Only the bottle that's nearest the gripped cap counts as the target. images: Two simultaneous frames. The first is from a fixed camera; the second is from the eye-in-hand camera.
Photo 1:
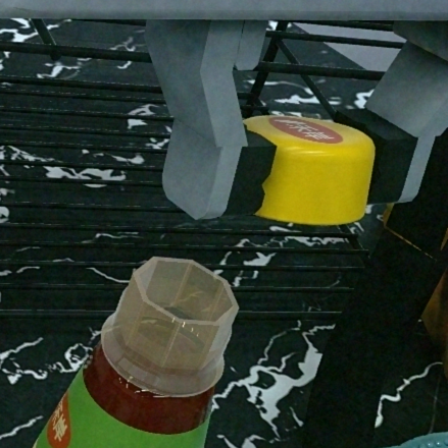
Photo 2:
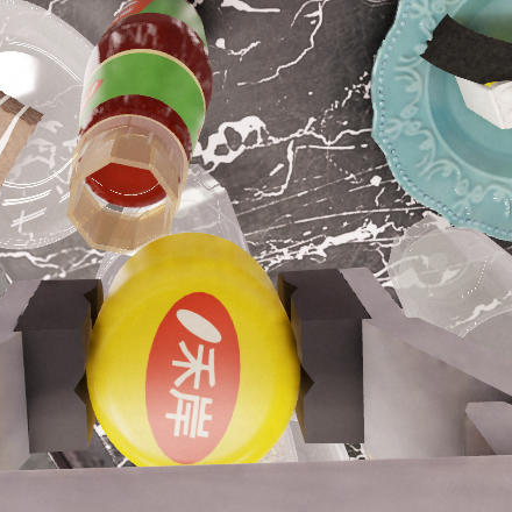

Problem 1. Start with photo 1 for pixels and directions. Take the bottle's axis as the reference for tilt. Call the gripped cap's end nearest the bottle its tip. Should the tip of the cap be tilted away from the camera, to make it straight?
Yes
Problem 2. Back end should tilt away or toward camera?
toward
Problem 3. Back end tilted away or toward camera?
away
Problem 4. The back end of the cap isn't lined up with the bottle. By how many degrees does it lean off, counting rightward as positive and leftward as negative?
-14°
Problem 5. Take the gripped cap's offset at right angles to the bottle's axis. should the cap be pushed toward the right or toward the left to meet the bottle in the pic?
toward the left
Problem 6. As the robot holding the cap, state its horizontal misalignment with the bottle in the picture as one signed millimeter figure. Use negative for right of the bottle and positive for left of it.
-15 mm
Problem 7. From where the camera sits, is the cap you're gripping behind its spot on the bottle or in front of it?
Behind
